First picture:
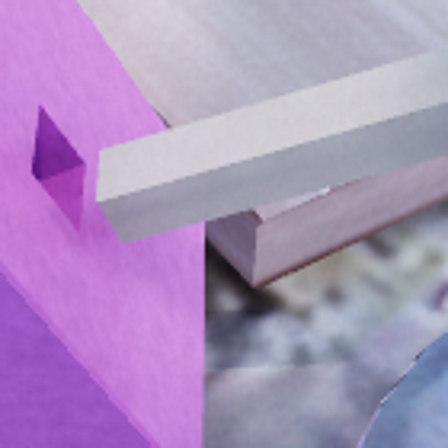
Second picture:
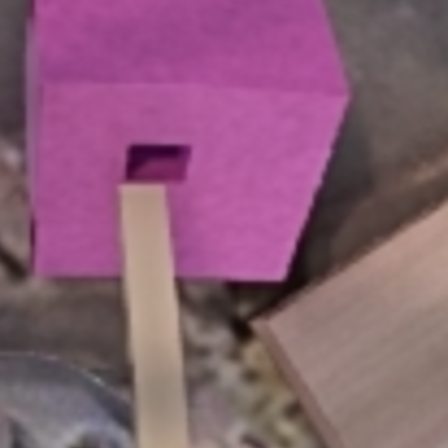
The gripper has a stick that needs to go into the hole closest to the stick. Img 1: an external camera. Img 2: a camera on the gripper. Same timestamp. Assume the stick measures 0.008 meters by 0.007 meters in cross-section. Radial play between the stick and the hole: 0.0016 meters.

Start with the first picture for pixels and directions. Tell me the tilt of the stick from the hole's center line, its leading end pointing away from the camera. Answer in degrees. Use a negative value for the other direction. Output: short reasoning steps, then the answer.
If it were straight, the stick would be seen about 68° from end-on
It's seen about 72° from end-on
Its back end leans 72 - 68 = 4° away from the camera, so its leading end points towards the camera
Final answer: -4
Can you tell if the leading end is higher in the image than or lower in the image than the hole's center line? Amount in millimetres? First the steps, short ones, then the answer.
Leading end at [111, 197], hole at [59, 168]
Gap along the axis ≈ 4.5 mm
Pushed straight in, it lands at [75, 210]
Its miss has a component of 45.3 px down in the image
Scale that way ≈ 9.05 px/mm
Offset = 45.3 / 9.05 = 5.0 mm
Final answer: Lower, 5.0 mm
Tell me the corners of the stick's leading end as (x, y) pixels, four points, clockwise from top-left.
[99, 150], [124, 192], [122, 244], [96, 202]
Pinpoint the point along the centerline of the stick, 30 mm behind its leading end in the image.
[377, 120]
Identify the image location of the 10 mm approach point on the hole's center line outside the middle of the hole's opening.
[139, 137]
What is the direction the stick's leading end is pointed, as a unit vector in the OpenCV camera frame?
[-0.91, 0.26, 0.33]
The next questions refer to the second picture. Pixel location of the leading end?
[140, 195]
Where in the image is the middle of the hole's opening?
[157, 163]
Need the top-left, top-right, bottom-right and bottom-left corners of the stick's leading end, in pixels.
[119, 184], [164, 184], [160, 206], [116, 206]
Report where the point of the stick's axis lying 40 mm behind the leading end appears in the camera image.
[157, 394]
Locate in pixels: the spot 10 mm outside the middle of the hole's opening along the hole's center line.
[162, 204]
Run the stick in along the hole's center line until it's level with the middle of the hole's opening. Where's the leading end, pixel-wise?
[138, 176]
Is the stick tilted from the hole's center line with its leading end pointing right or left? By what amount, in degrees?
Right, 1°
